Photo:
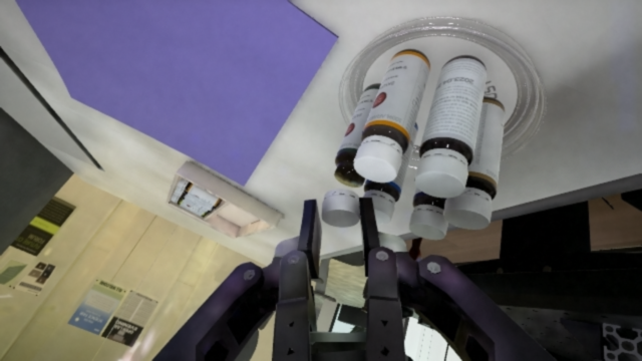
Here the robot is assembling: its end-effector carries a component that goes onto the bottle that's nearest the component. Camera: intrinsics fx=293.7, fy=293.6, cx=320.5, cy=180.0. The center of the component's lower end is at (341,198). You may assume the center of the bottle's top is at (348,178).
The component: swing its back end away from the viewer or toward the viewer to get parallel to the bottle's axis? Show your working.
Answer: If it were straight, the component would be seen about 66° from end-on
It's seen about 58° from end-on
Its back end leans 66 - 58 = 8° toward the viewer, so its leading end points away from the viewer
Answer: away
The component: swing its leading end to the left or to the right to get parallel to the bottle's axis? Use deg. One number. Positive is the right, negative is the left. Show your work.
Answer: Leading end at (341,198)
10 mm back along its center line: (340,213)
If it were straight, that would be at (336,213)
The difference has a component of 4.4 px to the right
At about 1.78 px/mm, that's 4.4 / 1.78 = 2.5 mm
Its back end leans asin(2.5 / 10) = 14° that way, so its leading end points to the left
Answer: 14
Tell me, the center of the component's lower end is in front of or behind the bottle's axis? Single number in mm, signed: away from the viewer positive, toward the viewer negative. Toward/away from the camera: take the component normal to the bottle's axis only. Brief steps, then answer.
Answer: Leading end at (341,198), bottle at (348,178)
Gap along the axis ≈ 11.9 mm
Pushed straight on, it lands at (348,181)
Its miss has a component of 2.6 px away from the viewer
Scale that way ≈ 0.8 px/mm
Offset = 2.6 / 0.8 = 3.2 mm
Answer: 3.2
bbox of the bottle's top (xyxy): [334, 169, 363, 187]
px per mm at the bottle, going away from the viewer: 0.8
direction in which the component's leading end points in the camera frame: [0.10, -0.82, 0.57]
